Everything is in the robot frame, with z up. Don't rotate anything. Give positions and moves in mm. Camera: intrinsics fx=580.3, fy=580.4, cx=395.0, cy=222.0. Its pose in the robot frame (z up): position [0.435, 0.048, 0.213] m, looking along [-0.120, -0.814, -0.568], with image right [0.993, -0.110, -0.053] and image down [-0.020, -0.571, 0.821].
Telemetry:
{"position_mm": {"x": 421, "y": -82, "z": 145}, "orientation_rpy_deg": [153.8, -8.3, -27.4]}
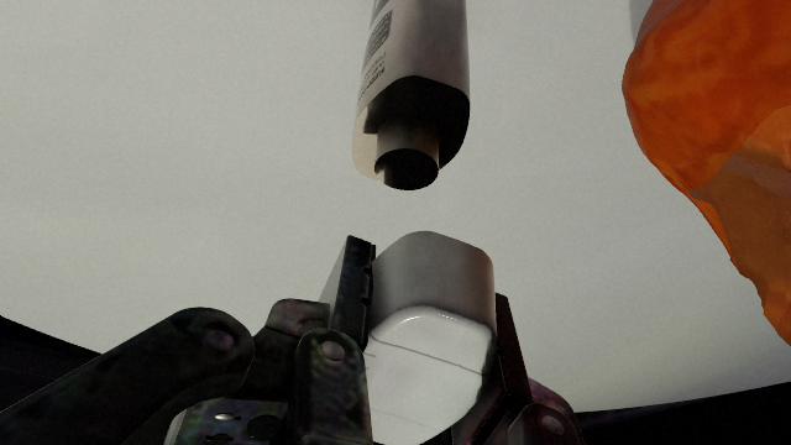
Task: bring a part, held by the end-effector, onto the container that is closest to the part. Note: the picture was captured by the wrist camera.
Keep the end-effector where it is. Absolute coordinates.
{"x": 421, "y": -82, "z": 145}

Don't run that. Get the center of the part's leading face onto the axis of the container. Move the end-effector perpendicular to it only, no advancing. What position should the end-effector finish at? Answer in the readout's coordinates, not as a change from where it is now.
{"x": 417, "y": -82, "z": 145}
